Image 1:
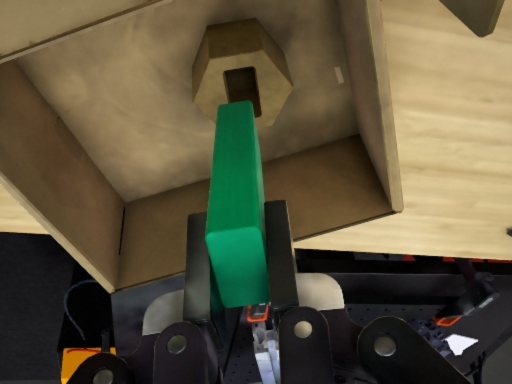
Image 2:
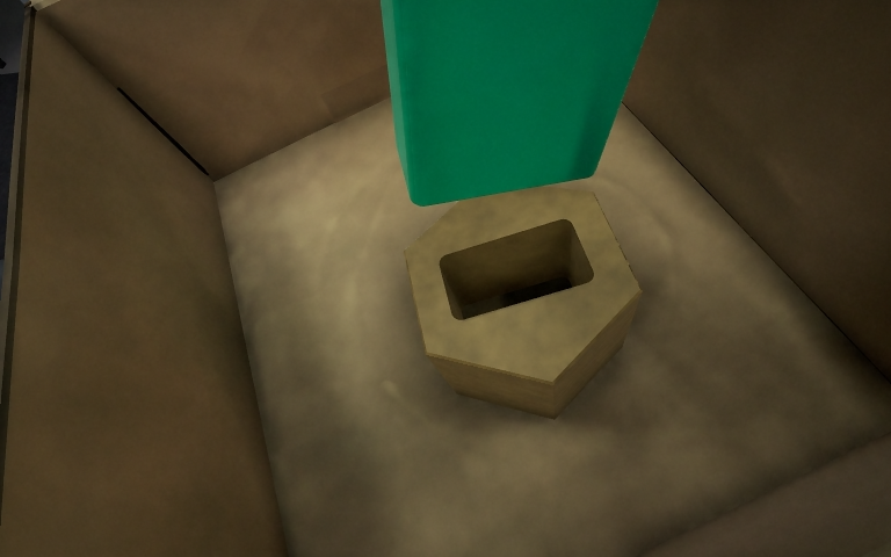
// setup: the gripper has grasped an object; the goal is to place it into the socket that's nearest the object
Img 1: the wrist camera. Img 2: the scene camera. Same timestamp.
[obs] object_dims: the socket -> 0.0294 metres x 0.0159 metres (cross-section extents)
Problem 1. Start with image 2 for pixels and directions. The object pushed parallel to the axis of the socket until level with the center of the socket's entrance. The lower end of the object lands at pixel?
(510, 252)
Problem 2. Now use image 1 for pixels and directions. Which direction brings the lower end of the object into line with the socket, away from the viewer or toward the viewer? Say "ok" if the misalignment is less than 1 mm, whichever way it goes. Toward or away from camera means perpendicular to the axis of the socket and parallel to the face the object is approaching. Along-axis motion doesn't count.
ok
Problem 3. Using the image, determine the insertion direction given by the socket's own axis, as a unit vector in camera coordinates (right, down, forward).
[-0.10, -0.71, 0.70]
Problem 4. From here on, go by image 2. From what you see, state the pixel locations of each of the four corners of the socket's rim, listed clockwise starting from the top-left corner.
(437, 257), (569, 216), (597, 280), (453, 322)
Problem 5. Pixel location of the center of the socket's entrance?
(513, 268)
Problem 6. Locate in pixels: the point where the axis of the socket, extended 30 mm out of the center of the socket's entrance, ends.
(496, 174)
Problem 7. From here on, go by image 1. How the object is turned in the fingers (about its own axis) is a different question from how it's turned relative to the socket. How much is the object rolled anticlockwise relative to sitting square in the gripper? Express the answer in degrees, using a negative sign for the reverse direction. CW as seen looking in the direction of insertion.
0
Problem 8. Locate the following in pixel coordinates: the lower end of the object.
(239, 132)
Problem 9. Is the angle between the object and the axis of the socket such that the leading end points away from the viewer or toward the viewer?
Away
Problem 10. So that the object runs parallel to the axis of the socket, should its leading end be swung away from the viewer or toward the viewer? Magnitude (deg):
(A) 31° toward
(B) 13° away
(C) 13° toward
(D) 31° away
C
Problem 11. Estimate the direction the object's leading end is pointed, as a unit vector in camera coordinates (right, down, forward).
[-0.03, -0.54, 0.84]
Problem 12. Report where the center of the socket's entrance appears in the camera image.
(242, 94)
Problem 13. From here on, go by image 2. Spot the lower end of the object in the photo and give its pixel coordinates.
(493, 157)
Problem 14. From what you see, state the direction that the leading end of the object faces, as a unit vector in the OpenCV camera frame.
[0.00, 0.54, 0.84]
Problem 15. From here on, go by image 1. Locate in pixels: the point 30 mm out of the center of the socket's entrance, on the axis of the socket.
(248, 132)
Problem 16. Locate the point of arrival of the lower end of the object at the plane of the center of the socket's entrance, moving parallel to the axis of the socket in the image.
(234, 95)
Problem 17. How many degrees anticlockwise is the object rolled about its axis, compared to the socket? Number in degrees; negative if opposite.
1
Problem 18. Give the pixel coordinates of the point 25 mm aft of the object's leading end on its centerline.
(239, 159)
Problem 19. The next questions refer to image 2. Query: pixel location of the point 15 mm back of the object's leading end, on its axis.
(504, 70)
